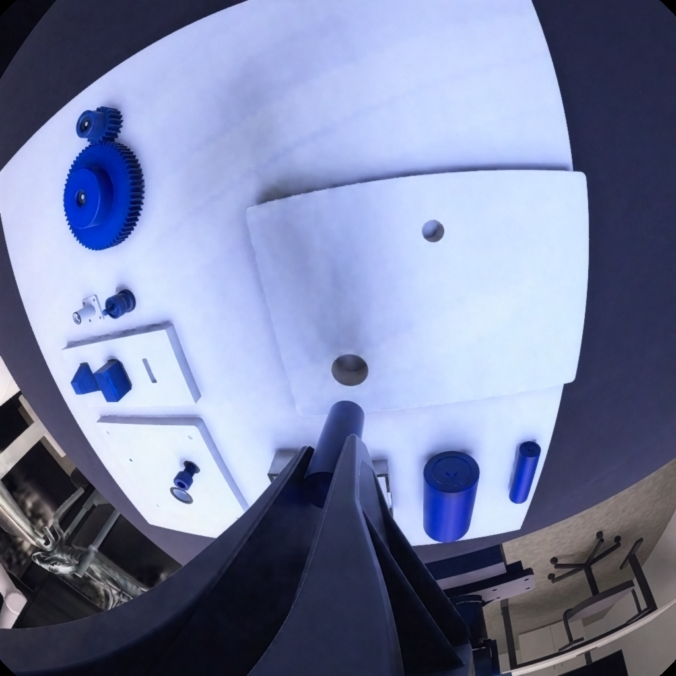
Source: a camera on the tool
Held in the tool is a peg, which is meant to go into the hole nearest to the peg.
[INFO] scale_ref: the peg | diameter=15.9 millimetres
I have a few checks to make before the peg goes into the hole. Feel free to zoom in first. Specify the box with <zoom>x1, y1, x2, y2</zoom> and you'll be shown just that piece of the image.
<zoom>250, 330, 490, 570</zoom>
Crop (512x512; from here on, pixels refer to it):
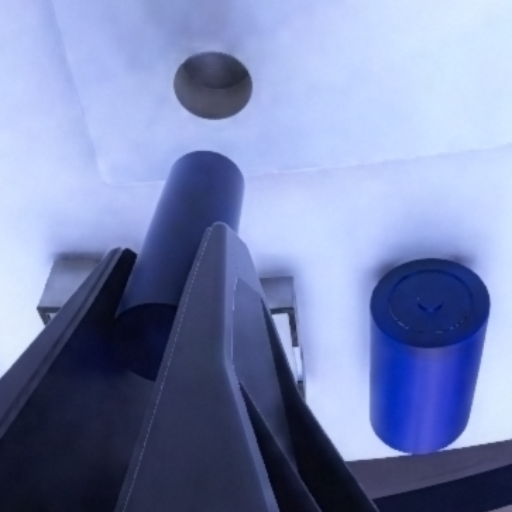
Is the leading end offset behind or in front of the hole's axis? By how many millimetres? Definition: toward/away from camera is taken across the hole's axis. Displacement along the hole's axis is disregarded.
11.6 mm behind
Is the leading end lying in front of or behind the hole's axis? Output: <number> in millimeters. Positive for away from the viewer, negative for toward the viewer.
11.6
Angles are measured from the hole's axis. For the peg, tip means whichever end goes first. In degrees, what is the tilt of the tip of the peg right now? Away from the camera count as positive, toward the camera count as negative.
+9°
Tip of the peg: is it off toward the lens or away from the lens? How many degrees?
Away from the lens, 9°
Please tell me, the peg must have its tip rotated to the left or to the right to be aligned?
To the left.
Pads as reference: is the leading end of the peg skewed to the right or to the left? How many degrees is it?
0°
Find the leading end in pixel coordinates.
x=205, y=184
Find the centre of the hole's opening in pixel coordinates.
x=212, y=86
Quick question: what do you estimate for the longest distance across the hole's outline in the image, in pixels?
78
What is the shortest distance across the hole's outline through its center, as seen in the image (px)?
67
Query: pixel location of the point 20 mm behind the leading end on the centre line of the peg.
x=192, y=237
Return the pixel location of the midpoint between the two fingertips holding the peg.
x=174, y=246
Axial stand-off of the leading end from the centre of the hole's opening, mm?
19.6 mm
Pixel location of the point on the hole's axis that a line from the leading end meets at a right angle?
x=205, y=137
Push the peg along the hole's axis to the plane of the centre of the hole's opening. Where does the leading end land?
x=213, y=131
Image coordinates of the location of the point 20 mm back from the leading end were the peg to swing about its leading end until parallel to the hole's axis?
x=196, y=252
